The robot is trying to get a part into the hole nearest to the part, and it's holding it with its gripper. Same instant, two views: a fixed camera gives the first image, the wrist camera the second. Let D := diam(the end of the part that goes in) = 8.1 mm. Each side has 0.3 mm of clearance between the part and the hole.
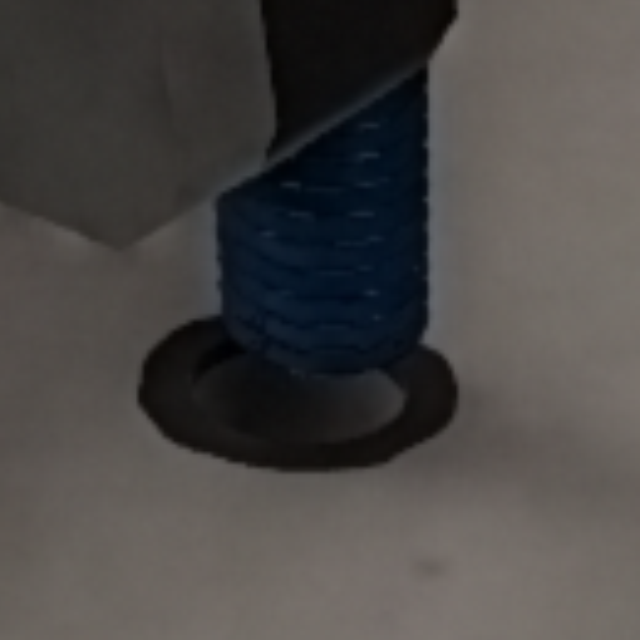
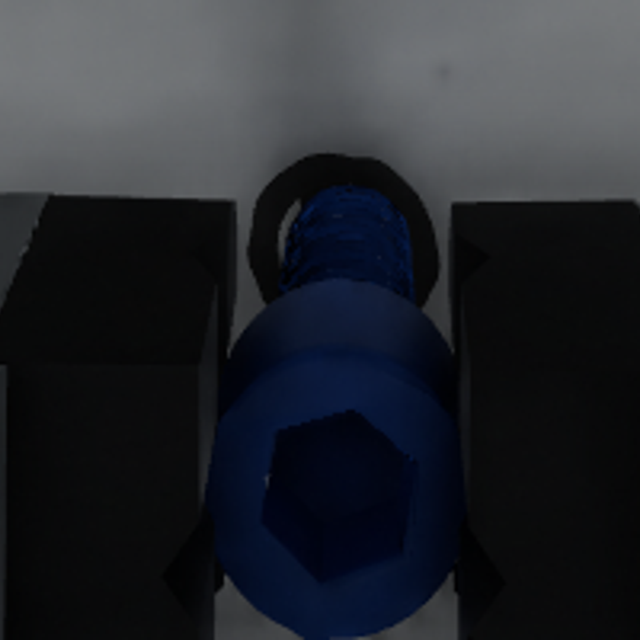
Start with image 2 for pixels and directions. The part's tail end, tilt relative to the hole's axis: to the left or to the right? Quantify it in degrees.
right, 3°

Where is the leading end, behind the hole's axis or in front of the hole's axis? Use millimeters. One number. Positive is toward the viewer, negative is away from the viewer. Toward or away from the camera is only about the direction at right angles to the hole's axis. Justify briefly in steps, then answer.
Image 2: leading end at (348, 247), hole at (342, 249)
Image 1: leading end at (326, 322), hole at (298, 385)
Let g be the gap along the axis, d the offset away from image 2's camera, and s the offset to the right in image 2
s ≈ 0.4 mm
In image 2 it looks -0.2 mm out along the axis: 0.45 g + 0.89 d = -0.2
In image 1 it looks 2.6 mm out along the axis: 0.84 g + 0.42 d - 0.34 s = 2.6
Solving: g = 4.5 mm, d = -2.5 mm
Final answer: 2.5

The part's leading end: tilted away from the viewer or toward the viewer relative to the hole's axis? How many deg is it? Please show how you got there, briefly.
Leading end at (348, 247)
20 mm back along its center line: (340, 405)
If it were straight, that would be at (316, 440)
The difference has a component of 38.6 px toward the viewer
At about 19.83 px/mm, that's 38.6 / 19.83 = 1.9 mm
Its tail end leans asin(1.9 / 20) = 5° that way, so its leading end points away from the viewer
Final answer: away, 5°

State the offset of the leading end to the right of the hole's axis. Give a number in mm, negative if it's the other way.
0.4
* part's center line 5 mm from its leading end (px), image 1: (322, 219)
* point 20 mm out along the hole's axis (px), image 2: (309, 433)
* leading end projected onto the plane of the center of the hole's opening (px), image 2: (354, 214)
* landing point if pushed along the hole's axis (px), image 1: (332, 414)

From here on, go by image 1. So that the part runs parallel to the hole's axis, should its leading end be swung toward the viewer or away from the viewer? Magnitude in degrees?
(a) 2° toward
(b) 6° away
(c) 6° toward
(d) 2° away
c
